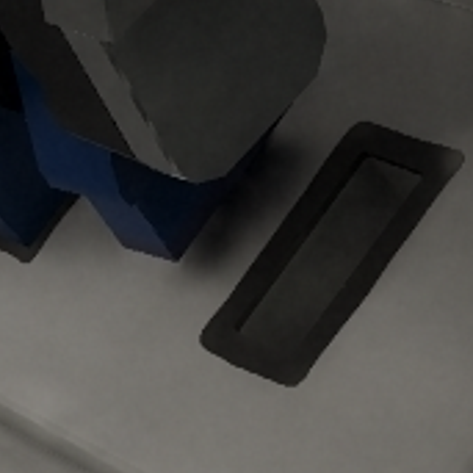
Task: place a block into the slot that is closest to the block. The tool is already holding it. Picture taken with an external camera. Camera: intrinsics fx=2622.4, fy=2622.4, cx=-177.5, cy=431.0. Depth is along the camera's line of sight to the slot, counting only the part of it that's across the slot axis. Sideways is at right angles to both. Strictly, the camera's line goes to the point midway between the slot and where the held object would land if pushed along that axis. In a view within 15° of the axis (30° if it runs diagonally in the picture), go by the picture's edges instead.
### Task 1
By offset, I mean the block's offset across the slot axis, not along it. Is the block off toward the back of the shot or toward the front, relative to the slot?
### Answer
Toward the back
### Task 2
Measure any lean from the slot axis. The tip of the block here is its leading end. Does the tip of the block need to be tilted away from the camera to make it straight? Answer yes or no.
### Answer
yes
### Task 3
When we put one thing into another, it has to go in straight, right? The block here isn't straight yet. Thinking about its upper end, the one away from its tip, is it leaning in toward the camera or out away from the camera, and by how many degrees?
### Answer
Out away from the camera, 2 degrees.
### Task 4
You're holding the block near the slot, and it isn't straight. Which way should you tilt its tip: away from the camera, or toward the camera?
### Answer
away
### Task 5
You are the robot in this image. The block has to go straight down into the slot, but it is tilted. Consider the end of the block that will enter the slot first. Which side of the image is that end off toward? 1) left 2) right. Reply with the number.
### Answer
1
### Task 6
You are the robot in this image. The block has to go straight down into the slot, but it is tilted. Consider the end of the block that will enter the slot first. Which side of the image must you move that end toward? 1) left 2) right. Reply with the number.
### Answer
2
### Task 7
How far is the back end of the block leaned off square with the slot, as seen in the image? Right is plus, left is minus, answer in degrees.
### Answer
5°
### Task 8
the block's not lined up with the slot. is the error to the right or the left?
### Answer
to the left
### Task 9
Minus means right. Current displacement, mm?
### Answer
3 mm
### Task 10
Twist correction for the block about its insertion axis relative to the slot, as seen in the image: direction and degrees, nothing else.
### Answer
clockwise 6°
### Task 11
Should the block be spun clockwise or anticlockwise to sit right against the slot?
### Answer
clockwise
